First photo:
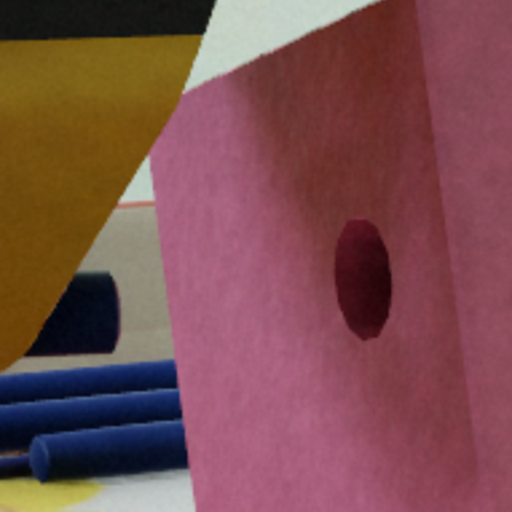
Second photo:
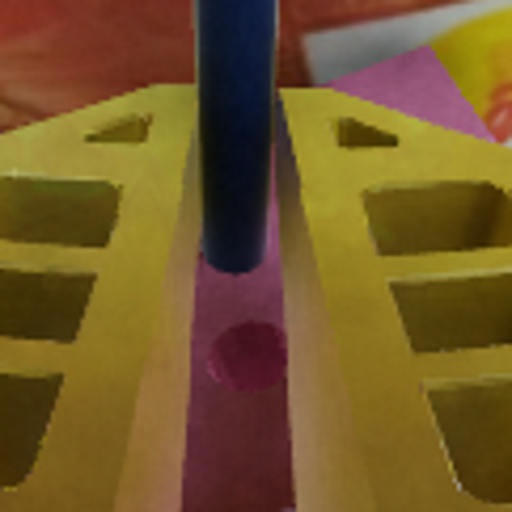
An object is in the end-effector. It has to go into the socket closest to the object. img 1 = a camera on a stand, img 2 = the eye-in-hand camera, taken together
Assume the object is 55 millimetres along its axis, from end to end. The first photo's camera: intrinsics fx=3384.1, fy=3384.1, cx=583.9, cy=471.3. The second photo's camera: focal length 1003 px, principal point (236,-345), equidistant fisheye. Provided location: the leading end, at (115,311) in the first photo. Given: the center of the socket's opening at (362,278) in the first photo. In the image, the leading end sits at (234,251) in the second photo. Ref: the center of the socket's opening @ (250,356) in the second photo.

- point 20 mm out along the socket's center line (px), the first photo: (144,296)
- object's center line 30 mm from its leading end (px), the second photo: (235,58)
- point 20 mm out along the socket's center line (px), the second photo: (213,272)
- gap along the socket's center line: 21.5 mm
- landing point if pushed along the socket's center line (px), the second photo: (271,343)
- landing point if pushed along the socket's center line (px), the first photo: (348,292)

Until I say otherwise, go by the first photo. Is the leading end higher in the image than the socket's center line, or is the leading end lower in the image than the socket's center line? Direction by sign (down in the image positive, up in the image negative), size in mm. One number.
1.1

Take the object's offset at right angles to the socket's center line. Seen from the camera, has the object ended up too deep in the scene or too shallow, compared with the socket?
Too deep

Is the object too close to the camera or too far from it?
Too far

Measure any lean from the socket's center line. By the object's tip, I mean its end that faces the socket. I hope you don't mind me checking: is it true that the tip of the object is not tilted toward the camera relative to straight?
No
